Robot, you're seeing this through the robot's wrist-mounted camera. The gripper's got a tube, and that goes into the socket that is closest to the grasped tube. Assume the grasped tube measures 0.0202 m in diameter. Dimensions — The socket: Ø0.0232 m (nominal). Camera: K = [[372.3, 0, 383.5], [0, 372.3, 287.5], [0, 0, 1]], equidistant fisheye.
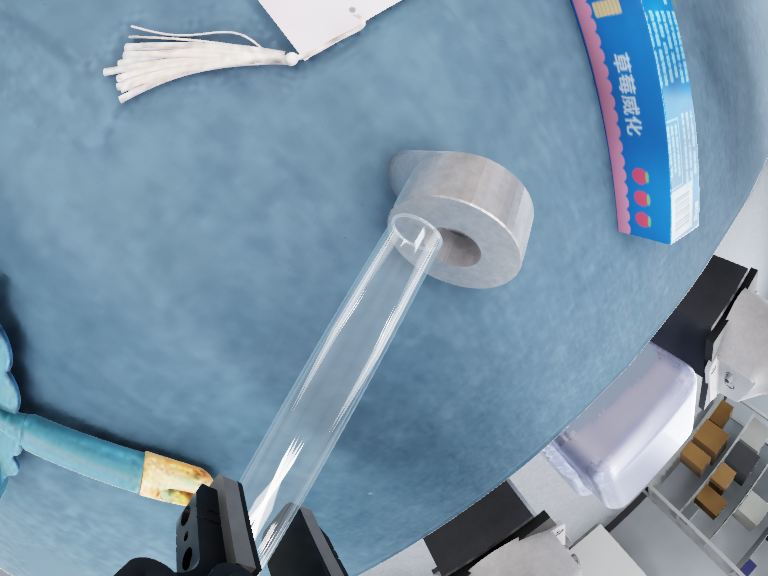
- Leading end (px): x=417, y=231
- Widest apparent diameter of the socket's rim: 61 px
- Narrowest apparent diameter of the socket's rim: 34 px
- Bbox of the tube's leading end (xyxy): [392, 212, 443, 249]
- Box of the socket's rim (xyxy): [423, 227, 481, 266]
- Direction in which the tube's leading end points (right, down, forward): [0.46, -0.82, 0.33]
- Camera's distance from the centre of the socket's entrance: 14.3 cm
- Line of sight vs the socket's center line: 55.6°
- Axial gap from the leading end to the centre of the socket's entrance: 5.0 mm
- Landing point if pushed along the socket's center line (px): x=422, y=221
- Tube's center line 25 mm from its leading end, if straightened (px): x=389, y=288
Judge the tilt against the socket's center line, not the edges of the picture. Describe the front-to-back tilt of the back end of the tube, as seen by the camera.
Leaning away from the camera
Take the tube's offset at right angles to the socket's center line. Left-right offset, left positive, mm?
14.2 mm
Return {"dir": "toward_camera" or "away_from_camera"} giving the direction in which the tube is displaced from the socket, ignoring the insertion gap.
{"dir": "toward_camera"}
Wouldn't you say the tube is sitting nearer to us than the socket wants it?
Yes
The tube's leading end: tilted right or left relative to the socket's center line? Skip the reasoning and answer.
Right
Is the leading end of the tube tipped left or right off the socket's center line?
Right
